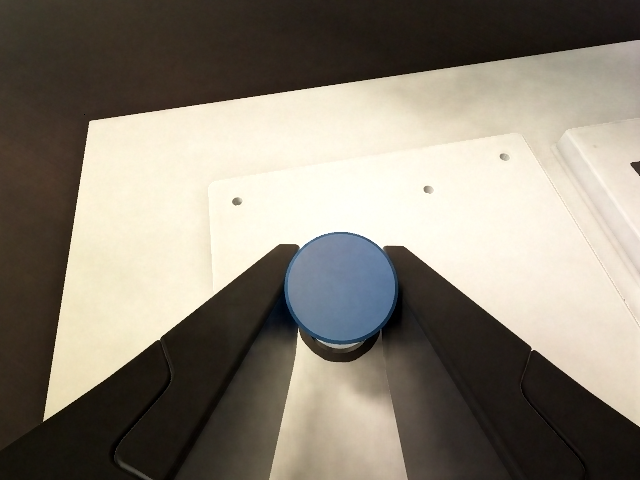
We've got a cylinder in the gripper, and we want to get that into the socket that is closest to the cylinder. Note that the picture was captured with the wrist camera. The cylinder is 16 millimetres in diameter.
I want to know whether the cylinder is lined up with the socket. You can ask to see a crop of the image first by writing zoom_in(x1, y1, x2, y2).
zoom_in(180, 150, 460, 430)
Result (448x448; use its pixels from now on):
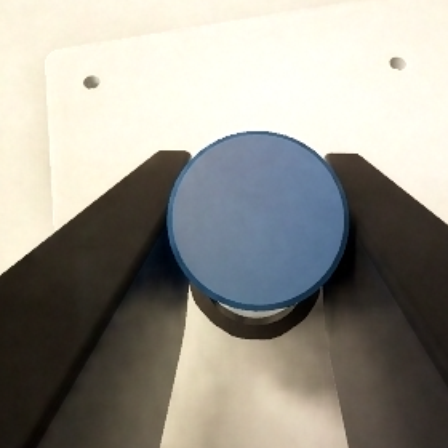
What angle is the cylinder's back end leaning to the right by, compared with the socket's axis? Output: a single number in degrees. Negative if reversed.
0
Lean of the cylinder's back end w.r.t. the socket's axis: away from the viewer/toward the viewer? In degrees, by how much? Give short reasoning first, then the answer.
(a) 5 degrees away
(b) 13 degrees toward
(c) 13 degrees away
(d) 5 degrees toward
Bottom at (255, 266)
30 mm back along its center line: (256, 243)
If it were straight, that would be at (259, 186)
The difference has a component of 54.6 px toward the viewer
At about 7.75 px/mm, that's 54.6 / 7.75 = 7.0 mm
Its back end leans asin(7.0 / 30) = 13° that way, so its bottom points away from the viewer
Final answer: b
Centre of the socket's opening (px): (254, 273)
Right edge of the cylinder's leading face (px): (304, 269)
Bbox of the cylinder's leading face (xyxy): [206, 218, 304, 317]
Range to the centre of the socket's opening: 10.7 cm
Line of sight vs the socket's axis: 18 degrees
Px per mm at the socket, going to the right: 6.0
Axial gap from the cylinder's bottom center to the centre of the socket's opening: 3.0 mm
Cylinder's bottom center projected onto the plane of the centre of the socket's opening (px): (254, 272)
